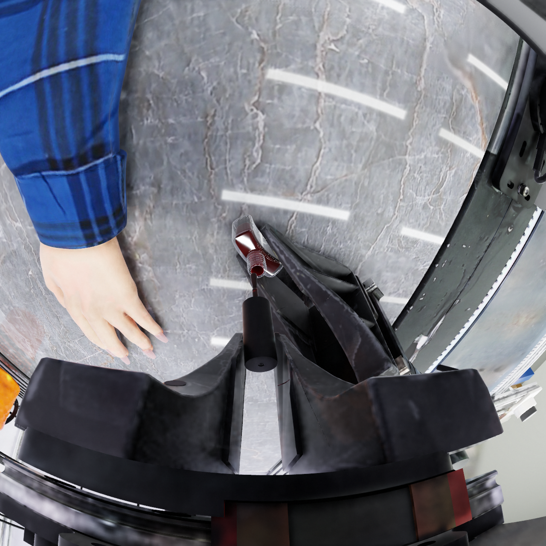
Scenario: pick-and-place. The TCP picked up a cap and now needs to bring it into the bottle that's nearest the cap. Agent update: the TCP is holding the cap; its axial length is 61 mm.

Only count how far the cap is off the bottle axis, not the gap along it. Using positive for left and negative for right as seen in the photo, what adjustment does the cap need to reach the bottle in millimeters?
-2 mm
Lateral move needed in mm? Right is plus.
2 mm
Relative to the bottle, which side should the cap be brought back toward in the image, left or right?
Right
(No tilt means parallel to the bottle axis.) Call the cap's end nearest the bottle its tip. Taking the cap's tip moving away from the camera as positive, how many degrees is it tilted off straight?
-5.8°
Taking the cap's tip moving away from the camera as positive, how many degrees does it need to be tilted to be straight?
5.8°
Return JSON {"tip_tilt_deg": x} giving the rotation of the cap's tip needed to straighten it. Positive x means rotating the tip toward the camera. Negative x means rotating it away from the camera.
{"tip_tilt_deg": -5.8}
